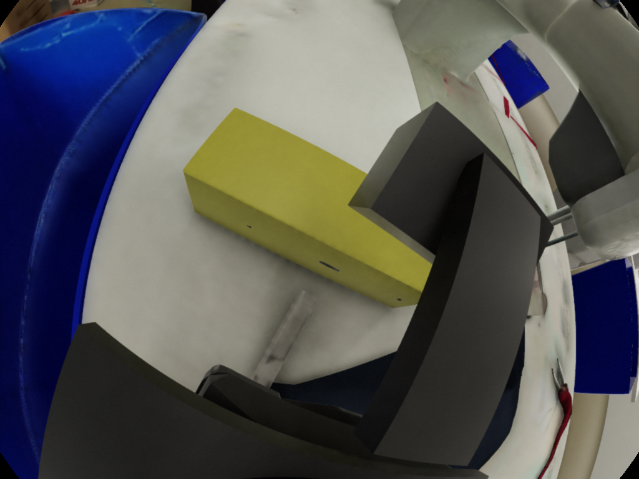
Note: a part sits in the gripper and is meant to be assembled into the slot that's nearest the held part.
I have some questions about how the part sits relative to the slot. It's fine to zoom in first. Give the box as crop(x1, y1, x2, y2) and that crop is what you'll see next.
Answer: crop(240, 250, 380, 390)
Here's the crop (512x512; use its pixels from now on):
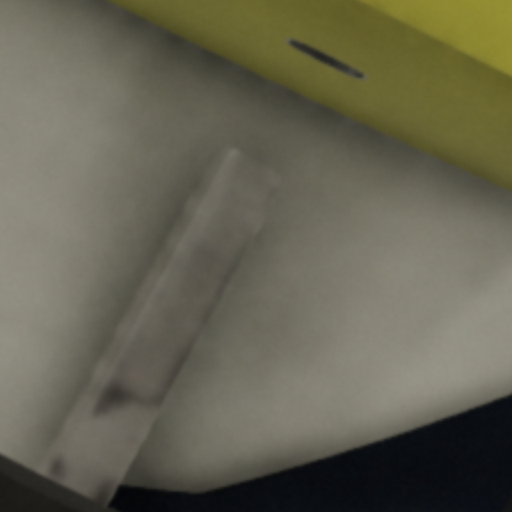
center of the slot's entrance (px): [326, 59]
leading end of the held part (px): [253, 159]
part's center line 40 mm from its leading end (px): [124, 393]
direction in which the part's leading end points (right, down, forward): [0.46, -0.82, 0.35]

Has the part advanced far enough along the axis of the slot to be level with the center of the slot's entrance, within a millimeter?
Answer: no
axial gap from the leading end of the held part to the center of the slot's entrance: 18.2 mm
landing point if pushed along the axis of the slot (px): [296, 53]

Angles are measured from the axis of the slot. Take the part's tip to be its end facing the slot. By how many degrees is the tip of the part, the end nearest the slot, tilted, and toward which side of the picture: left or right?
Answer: 6° to the right

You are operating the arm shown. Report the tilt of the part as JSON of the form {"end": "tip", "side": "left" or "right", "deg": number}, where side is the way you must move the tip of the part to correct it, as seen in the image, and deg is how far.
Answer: {"end": "tip", "side": "left", "deg": 6}

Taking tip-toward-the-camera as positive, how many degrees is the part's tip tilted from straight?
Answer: 2 degrees

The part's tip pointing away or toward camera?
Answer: toward

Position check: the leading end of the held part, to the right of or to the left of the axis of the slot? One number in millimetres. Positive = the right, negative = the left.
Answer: -4.6

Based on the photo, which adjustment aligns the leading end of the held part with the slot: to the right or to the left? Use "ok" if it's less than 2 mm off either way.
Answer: right
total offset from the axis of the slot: 5.4 mm
